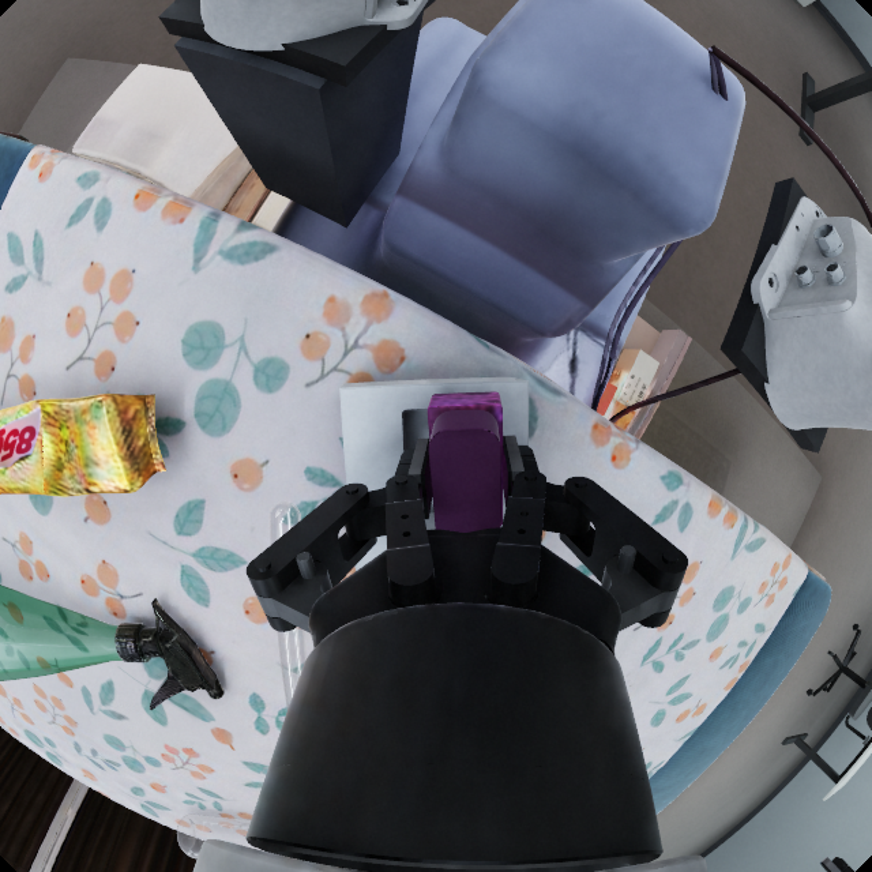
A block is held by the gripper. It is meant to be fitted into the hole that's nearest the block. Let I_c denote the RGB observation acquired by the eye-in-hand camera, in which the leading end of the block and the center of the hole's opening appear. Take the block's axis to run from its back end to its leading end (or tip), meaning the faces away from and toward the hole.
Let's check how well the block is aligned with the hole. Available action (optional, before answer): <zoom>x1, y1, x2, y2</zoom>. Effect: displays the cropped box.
<zoom>340, 300, 630, 590</zoom>
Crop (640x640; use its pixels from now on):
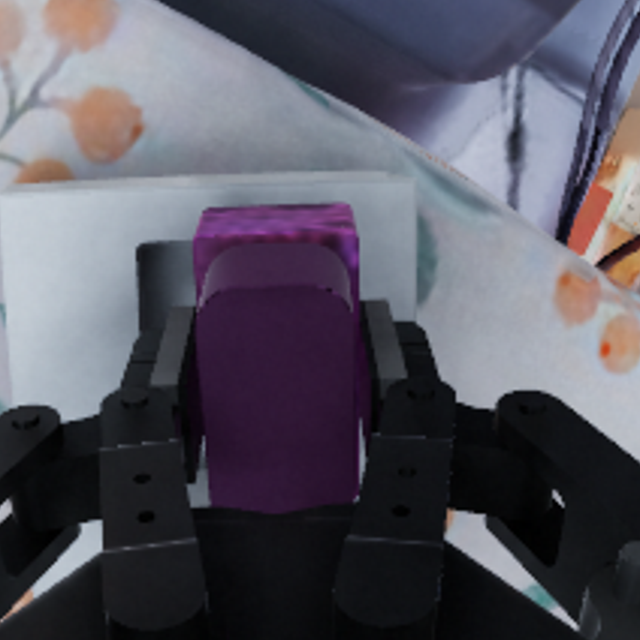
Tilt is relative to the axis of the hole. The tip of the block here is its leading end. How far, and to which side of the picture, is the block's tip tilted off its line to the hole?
13° to the right
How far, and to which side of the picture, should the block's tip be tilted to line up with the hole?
13° to the left
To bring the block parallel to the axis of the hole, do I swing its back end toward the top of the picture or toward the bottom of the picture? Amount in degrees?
12 degrees up
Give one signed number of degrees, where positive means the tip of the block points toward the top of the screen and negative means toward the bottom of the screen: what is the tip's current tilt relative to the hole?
12
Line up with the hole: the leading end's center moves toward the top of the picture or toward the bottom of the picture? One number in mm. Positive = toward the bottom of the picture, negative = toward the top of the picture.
11
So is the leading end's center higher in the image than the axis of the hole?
Yes
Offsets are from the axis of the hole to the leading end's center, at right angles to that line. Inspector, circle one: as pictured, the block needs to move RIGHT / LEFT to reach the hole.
Left
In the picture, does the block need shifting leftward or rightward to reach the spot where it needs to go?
It needs shifting leftward.
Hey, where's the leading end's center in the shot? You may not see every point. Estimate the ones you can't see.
(282, 339)
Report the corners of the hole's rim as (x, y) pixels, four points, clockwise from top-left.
(135, 242), (286, 235), (289, 499), (148, 511)
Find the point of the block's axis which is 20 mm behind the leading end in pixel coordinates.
(281, 381)
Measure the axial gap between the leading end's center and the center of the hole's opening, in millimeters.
10
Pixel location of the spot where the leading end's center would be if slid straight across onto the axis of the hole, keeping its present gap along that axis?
(222, 390)
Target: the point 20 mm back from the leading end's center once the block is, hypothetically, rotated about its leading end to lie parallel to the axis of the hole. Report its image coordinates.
(303, 362)
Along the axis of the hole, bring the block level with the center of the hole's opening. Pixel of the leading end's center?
(273, 329)
